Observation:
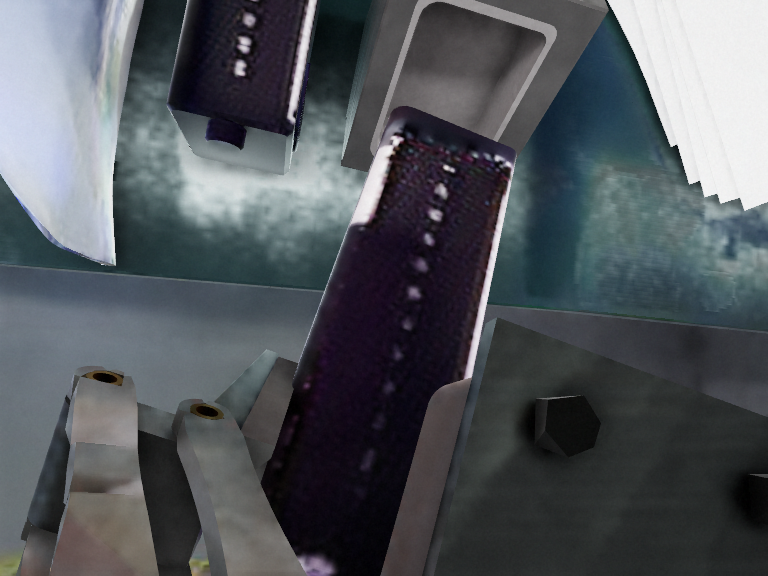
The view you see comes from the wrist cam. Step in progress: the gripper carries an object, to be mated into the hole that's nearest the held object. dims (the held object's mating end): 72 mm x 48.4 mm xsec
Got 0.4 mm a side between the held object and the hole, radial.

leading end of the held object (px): (427, 179)
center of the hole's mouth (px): (452, 100)
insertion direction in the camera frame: [0.04, -0.80, 0.59]
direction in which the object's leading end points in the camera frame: [0.26, -0.85, 0.45]
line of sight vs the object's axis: 51°
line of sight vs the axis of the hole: 34°
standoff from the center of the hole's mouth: 27.9 mm
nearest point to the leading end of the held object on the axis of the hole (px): (455, 143)
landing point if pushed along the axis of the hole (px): (427, 136)

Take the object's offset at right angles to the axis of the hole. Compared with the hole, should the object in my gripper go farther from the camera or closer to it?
It should go closer to the camera.

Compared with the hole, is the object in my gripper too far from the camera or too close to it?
It's too far from the camera.

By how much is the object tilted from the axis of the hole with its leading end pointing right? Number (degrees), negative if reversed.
14

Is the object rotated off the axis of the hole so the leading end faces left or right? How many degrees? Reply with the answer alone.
14° right

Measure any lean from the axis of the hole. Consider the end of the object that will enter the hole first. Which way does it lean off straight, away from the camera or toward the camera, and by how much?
Toward the camera, 7°

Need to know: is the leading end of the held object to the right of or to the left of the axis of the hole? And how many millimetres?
11.7 mm left

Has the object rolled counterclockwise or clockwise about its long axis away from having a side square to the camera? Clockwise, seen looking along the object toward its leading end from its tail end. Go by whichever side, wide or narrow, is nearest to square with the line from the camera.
clockwise
